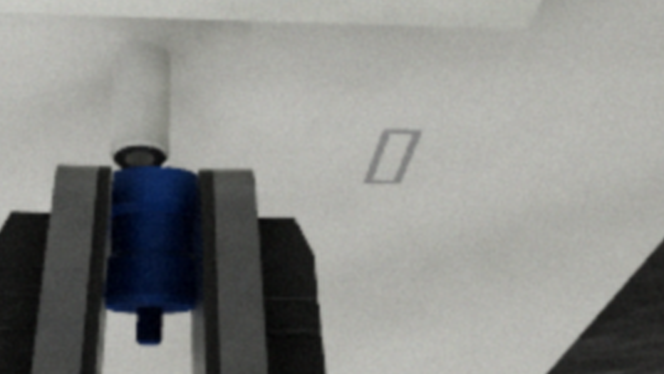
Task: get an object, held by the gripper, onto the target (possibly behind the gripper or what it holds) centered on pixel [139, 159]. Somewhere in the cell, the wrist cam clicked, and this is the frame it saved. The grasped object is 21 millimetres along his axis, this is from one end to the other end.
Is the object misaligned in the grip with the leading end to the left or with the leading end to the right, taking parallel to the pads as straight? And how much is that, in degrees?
0 deg

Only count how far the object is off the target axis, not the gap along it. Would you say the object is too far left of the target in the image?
No

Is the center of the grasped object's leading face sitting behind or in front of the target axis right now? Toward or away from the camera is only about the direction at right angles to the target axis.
In front

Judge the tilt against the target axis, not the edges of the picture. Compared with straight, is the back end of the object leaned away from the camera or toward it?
Away from the camera

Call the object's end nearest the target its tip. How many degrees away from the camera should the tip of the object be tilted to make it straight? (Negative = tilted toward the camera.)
14°

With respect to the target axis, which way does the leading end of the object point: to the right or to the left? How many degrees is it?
1 deg right

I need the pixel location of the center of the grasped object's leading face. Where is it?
(154, 178)

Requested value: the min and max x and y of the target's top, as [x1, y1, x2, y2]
[109, 144, 169, 174]

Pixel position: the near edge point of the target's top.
(139, 143)

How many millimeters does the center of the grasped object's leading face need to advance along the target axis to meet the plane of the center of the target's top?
5 mm

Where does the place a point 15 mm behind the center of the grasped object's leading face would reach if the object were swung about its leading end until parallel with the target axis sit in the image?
(151, 288)

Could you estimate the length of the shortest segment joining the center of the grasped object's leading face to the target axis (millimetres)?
4
